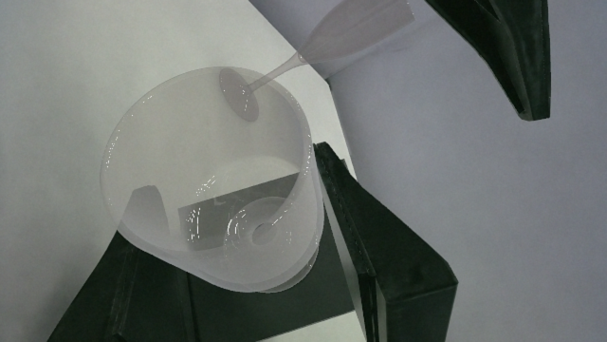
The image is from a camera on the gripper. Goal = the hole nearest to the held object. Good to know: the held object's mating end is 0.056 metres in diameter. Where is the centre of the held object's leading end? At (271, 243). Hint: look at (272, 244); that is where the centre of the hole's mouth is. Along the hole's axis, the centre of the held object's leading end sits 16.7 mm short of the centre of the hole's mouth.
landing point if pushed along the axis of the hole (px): (275, 249)
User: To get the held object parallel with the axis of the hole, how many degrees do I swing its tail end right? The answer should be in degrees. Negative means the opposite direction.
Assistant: +3.1
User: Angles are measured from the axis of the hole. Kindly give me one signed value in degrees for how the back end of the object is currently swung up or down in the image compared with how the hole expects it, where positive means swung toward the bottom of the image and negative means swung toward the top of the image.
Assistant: -2.7°
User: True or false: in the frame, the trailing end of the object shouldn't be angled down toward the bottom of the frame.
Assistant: False
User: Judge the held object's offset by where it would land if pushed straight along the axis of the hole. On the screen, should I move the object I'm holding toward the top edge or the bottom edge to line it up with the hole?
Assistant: top
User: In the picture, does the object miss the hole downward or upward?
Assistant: It misses downward in the picture.
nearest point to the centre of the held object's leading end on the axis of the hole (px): (268, 238)
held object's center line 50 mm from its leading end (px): (251, 215)
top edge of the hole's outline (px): (273, 200)
